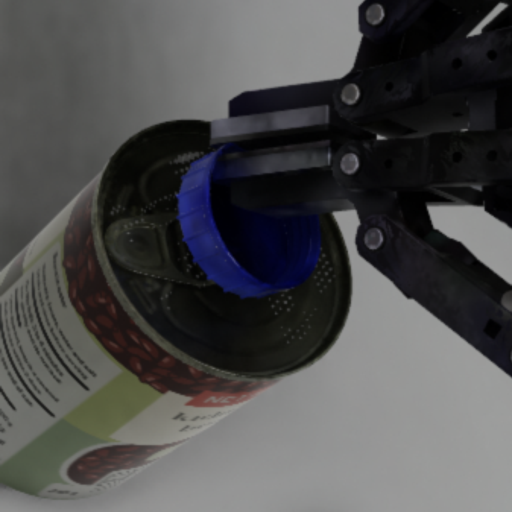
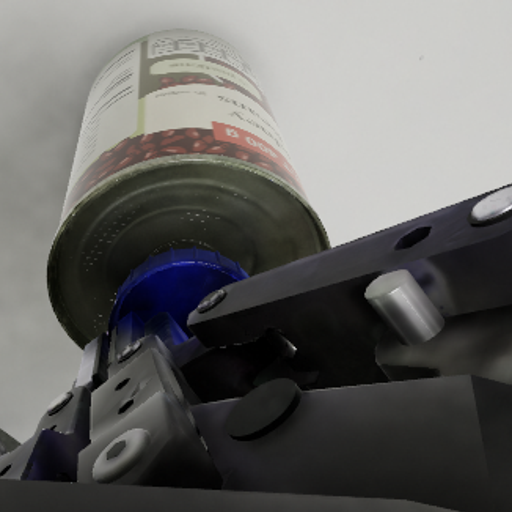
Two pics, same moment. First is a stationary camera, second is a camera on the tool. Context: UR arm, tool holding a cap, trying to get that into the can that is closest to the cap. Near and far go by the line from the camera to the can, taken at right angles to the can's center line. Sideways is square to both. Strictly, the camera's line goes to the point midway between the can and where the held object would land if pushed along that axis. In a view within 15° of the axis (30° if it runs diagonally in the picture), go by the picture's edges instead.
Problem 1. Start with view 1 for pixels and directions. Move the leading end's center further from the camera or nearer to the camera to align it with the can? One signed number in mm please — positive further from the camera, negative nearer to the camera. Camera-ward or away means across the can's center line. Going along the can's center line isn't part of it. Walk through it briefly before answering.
View 1: leading end at [234, 226], can at [233, 245]
View 2: leading end at [187, 315], can at [185, 289]
Let g be the gap along the axis, d the offset away from view 1's camera, and s the offset downward in view 1
s ≈ -3.7 mm
In view 1 it looks 3.2 mm out along the axis: 0.65 g + 0.76 d + 0.01 s = 3.2
In view 2 it looks 7.0 mm out along the axis: 0.62 g - 0.3 d - 0.73 s = 7.0
Solving: g = 6.4 mm, d = -1.2 mm
Answer: 1.2
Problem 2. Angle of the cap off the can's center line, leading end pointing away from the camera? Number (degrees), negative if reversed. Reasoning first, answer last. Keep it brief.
Leading end at [234, 226]
10 mm back along its center line: [262, 216]
If it were straight, that would be at [254, 210]
The difference has a component of 2.7 px further from the camera
At about 2.91 px/mm, that's 2.7 / 2.91 = 0.9 mm
Its tail end leans asin(0.9 / 10) = 5° that way, so its leading end points nearer to the camera
Answer: -5
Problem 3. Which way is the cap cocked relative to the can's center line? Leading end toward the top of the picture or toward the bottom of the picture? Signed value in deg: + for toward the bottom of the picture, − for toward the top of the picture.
-13
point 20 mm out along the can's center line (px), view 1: [274, 213]
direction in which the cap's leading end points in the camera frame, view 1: [-0.84, 0.24, 0.48]
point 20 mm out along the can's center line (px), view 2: [189, 340]
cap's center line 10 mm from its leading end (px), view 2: [188, 333]
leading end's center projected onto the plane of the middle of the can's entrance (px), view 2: [185, 300]
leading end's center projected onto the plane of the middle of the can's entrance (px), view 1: [221, 237]
